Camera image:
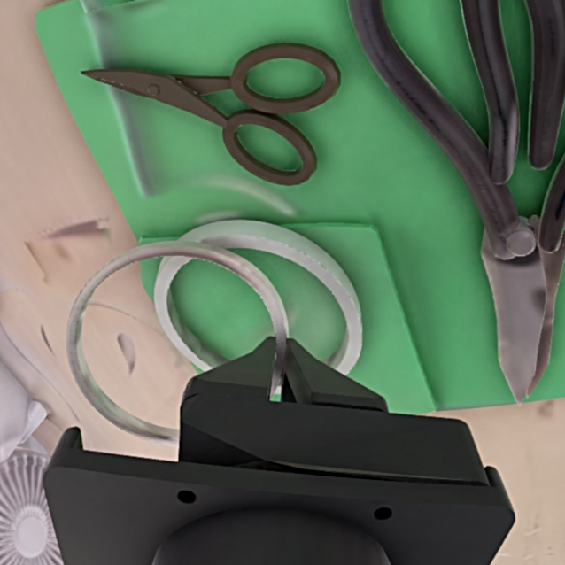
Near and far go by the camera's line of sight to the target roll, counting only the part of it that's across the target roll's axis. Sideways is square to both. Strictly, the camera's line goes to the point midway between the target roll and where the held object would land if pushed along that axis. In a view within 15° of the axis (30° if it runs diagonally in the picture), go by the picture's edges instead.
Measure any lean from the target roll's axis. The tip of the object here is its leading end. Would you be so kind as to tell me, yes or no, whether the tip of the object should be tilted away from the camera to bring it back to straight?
No
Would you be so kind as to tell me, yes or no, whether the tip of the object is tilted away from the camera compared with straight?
Yes
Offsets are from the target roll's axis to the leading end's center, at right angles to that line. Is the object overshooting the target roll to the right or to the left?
left
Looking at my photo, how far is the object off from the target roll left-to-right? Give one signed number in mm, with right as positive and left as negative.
-26.3 mm
